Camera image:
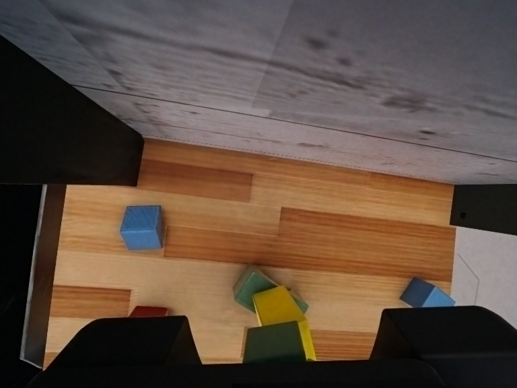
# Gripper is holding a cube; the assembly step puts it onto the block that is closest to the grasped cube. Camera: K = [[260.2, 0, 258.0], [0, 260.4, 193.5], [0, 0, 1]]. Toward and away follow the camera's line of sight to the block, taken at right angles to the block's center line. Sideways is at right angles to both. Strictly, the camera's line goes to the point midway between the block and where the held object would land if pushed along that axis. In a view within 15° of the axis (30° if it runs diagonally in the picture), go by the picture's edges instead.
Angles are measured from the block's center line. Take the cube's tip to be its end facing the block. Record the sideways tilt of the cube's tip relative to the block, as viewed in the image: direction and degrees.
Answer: Right, 10°
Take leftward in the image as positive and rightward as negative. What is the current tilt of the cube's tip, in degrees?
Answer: -10°
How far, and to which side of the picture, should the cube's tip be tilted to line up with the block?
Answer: 10° to the left
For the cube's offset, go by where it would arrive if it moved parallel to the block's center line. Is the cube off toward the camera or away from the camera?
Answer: toward the camera
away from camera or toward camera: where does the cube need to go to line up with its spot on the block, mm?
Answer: away from camera, 14 mm
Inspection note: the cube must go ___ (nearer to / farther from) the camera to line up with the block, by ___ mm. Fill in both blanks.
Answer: Farther from, 14 mm
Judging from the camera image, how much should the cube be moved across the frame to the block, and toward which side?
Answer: 8 mm toward the right
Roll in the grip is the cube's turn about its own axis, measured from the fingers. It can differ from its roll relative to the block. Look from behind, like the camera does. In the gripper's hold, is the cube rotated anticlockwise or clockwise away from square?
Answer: It's rotated anticlockwise by 8 degrees.
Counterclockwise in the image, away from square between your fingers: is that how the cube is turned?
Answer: Yes
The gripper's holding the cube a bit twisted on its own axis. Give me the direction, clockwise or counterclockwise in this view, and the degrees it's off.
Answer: Counterclockwise, 8°
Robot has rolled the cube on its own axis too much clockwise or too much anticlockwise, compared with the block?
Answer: clockwise
